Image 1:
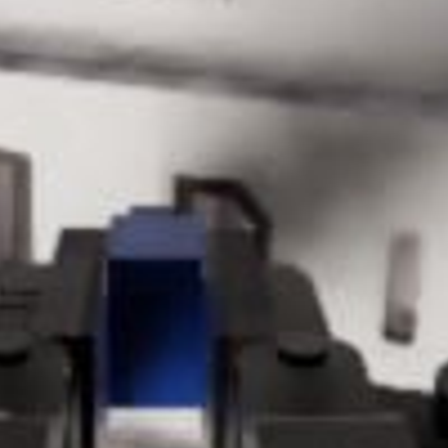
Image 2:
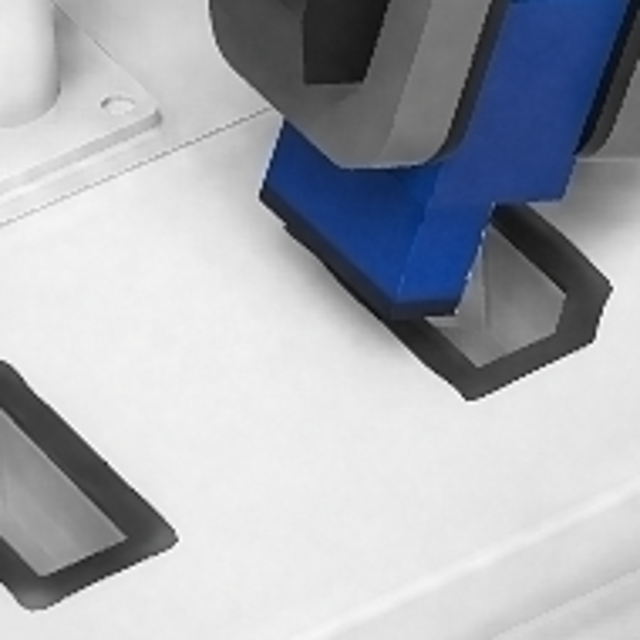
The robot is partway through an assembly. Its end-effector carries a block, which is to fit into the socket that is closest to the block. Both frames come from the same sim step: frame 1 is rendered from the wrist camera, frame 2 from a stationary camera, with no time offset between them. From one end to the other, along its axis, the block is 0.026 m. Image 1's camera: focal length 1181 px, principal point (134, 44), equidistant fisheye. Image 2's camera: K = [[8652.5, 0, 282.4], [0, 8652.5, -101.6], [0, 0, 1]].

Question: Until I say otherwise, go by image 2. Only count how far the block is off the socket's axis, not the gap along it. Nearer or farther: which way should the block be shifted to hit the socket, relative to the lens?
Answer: Farther

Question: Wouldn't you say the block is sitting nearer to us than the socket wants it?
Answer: Yes

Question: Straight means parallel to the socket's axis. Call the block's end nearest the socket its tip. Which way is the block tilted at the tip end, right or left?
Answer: Left

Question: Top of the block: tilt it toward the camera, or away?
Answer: Toward

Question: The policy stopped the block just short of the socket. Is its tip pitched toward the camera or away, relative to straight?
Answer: Its tip is pitched toward the camera.

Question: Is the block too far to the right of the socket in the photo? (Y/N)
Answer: N
